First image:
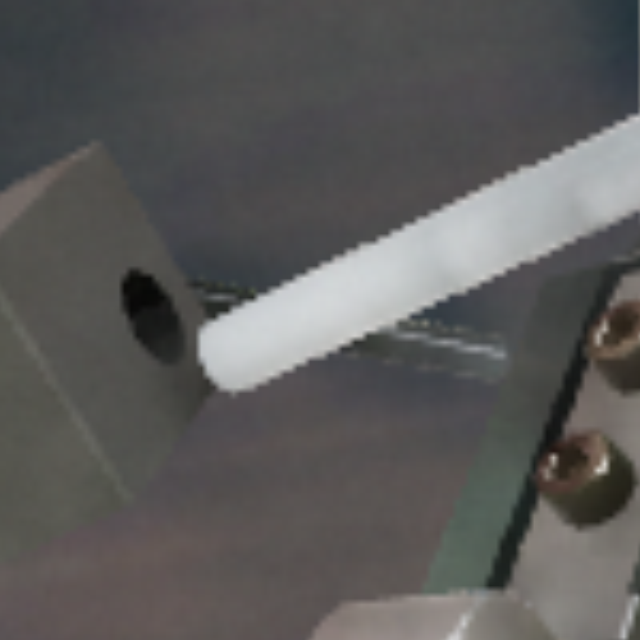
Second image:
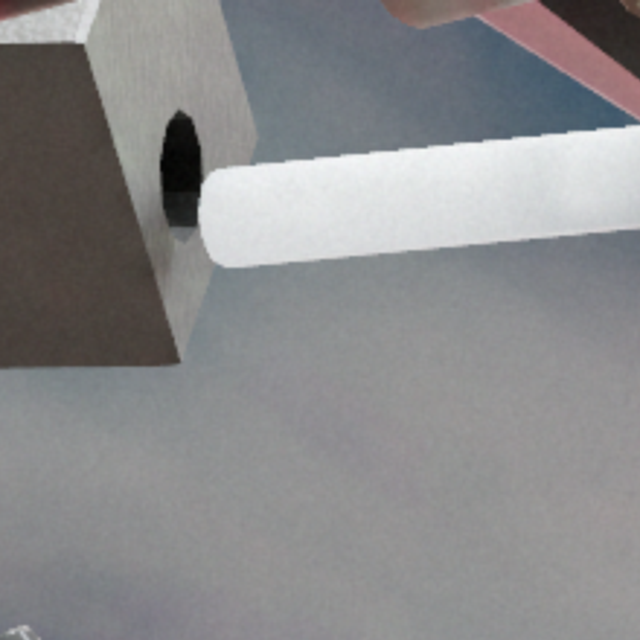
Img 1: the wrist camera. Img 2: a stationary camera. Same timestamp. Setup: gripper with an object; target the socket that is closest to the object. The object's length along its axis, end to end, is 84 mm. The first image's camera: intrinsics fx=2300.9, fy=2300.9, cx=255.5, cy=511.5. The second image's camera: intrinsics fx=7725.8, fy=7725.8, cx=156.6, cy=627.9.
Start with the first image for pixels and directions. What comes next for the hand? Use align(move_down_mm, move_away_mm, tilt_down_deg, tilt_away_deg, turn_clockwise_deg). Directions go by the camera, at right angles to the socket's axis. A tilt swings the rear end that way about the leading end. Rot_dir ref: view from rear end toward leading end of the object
align(-5.7, -0.3, 0, 5, 0)
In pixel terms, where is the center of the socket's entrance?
(153, 317)
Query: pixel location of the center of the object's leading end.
(217, 359)
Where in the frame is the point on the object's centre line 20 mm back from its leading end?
(406, 271)
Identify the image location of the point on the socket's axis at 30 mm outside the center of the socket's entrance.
(448, 174)
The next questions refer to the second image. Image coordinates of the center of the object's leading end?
(212, 219)
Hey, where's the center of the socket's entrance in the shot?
(181, 176)
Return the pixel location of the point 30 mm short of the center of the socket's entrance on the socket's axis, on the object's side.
(612, 166)
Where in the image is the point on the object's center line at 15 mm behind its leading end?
(424, 198)
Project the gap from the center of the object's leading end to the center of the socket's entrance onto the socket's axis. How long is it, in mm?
3.7 mm
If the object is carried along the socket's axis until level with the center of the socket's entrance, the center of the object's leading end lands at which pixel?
(159, 220)
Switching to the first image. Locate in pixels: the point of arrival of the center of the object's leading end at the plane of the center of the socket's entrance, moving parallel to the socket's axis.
(183, 375)
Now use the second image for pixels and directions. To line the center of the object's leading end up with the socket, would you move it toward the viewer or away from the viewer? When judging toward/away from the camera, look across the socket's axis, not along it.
away
